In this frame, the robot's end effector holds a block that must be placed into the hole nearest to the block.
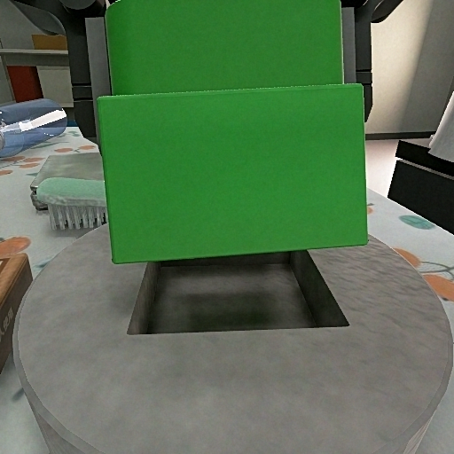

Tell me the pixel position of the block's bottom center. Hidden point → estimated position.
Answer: (233, 239)
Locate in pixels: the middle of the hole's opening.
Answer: (232, 266)
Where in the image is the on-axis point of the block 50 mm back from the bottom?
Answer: (223, 87)
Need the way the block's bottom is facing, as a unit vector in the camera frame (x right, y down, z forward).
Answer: [0.07, 0.99, 0.08]
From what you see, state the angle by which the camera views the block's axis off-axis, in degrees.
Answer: 83 deg
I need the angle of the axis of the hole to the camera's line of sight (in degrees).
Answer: 56 deg
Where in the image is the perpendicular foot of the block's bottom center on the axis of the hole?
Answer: (232, 230)
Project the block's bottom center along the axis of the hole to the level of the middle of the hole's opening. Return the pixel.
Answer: (232, 276)
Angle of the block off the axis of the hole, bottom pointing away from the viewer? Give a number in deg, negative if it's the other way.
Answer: -22
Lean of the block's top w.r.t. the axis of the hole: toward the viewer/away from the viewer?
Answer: Away
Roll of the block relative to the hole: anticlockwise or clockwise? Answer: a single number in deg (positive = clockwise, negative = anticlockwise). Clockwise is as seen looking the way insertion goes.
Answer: 0
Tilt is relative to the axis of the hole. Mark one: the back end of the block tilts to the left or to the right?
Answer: left
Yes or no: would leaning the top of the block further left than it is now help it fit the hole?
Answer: no
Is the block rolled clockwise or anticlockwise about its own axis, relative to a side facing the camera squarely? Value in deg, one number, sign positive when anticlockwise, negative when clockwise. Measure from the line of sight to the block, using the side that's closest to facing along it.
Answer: 4
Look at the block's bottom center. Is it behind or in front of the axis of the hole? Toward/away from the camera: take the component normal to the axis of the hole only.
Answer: In front
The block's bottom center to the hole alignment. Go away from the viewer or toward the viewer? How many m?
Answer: Away, 0.0062 m
